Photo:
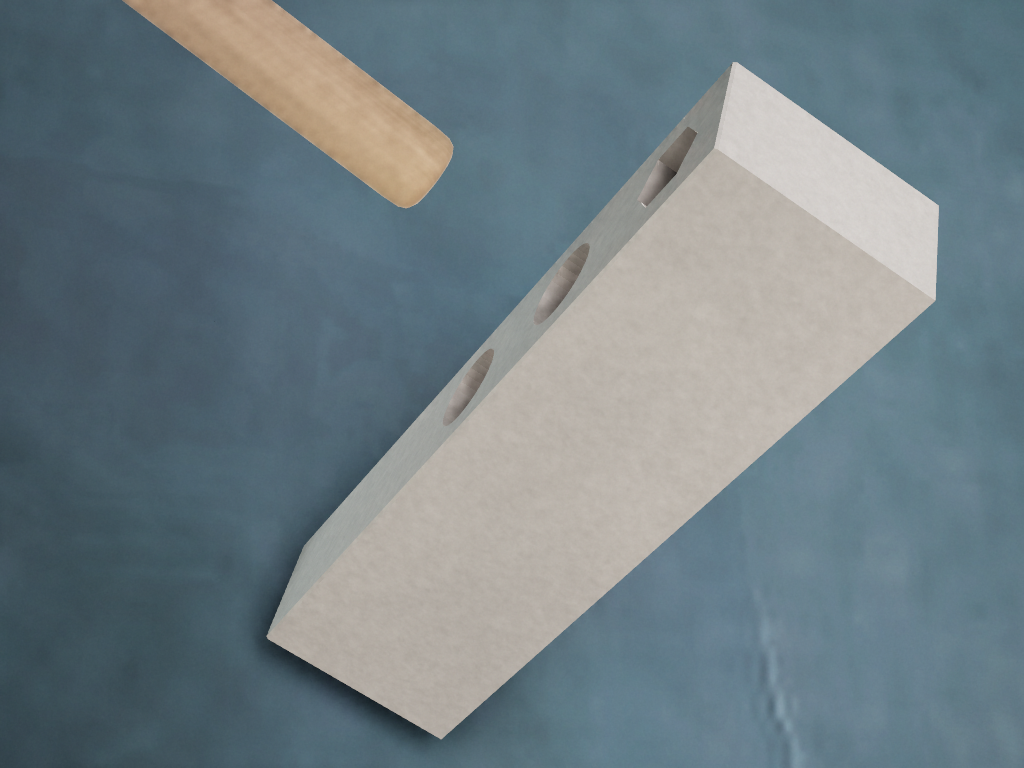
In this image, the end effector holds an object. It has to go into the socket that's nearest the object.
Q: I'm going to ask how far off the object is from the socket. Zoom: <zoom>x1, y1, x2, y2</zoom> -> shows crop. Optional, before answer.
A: <zoom>140, 0, 680, 540</zoom>
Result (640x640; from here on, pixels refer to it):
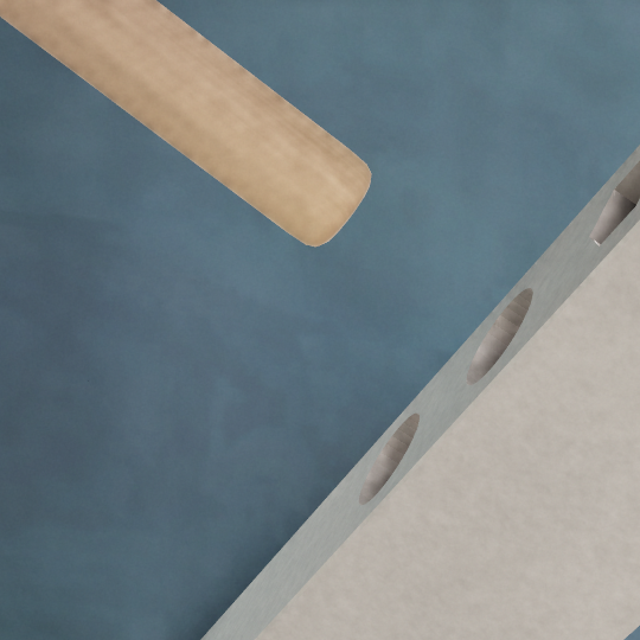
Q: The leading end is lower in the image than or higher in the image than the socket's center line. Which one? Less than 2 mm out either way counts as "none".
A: higher
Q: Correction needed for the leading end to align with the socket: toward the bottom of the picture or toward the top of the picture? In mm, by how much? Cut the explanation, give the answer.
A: 3 mm down
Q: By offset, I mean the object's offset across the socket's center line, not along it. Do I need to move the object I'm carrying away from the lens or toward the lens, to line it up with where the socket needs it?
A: I need to move it away from the lens.
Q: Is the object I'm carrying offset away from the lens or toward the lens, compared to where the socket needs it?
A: It's offset toward the lens.
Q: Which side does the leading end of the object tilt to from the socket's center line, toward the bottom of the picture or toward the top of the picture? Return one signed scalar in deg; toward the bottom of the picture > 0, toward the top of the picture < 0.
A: 4
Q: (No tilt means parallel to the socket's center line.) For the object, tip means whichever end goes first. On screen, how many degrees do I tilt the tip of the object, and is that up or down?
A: 4°, up
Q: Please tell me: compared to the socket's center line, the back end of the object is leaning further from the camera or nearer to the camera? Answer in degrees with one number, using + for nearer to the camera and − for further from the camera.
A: 1
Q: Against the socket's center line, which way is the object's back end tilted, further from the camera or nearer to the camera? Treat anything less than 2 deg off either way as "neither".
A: neither
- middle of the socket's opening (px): [499, 336]
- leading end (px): [347, 212]
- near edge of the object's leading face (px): [353, 216]
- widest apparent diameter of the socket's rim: 115 px
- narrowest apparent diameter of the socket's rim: 24 px
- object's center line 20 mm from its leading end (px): [234, 127]
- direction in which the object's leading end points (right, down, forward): [0.78, 0.57, 0.25]
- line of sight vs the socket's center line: 78 deg
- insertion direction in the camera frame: [0.82, 0.53, 0.22]
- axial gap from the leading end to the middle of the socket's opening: 30 mm
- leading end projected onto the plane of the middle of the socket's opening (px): [516, 324]
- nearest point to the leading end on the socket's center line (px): [332, 226]
